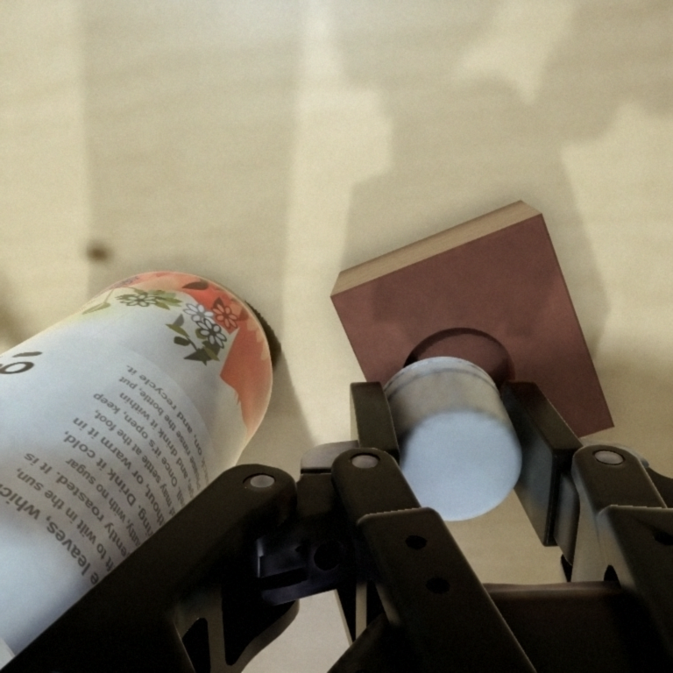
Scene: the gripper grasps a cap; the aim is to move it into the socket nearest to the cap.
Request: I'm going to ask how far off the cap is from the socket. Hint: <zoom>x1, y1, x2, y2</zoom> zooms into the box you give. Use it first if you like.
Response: <zoom>290, 230, 590, 530</zoom>
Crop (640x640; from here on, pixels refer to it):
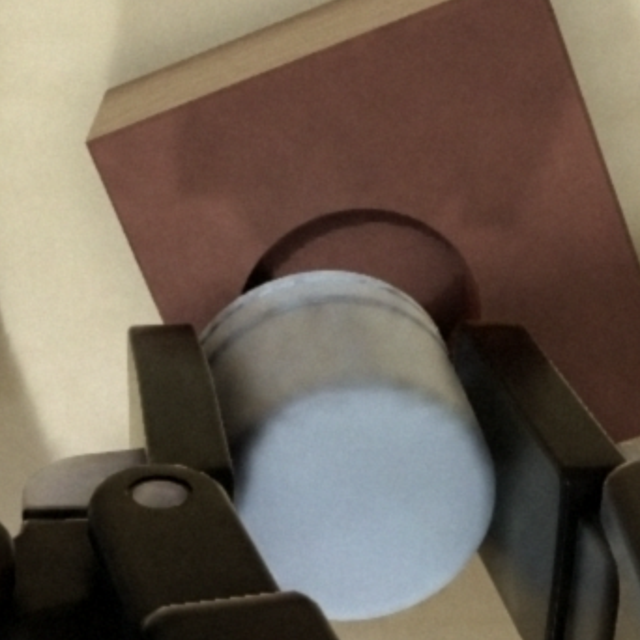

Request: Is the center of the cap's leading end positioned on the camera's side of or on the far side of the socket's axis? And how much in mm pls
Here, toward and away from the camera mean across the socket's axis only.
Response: 3.1 mm to the camera's side

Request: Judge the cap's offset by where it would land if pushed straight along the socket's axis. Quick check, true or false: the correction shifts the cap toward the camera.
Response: False

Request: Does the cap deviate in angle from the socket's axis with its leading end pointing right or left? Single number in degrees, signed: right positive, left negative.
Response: -5

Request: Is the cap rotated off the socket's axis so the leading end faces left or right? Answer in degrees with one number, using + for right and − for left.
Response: -5

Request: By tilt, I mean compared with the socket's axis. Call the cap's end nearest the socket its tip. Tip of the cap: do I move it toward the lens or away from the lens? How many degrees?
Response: Away from the lens, 7°

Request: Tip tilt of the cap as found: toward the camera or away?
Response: As found, the tip is tilted 7° toward the camera.
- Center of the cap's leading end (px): x=313, y=390
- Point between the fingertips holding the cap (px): x=318, y=400
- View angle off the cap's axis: 31 degrees
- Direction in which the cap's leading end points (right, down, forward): [-0.03, -0.39, 0.92]
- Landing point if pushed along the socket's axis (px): x=302, y=310
